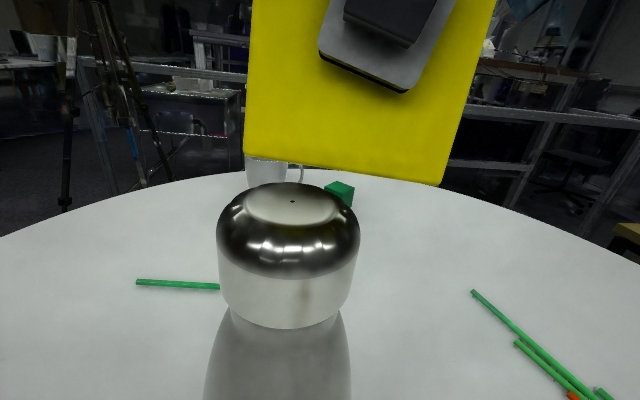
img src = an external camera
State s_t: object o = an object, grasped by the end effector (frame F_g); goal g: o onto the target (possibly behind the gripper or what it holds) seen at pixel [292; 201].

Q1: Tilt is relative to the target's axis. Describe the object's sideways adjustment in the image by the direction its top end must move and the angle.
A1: Left, 2°

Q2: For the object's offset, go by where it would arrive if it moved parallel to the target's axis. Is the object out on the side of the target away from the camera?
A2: Yes

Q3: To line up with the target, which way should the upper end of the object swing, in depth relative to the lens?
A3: Toward the lens

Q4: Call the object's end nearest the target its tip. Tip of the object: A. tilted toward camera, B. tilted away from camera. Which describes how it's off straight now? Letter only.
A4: A

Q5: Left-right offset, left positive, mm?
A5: -12.4 mm
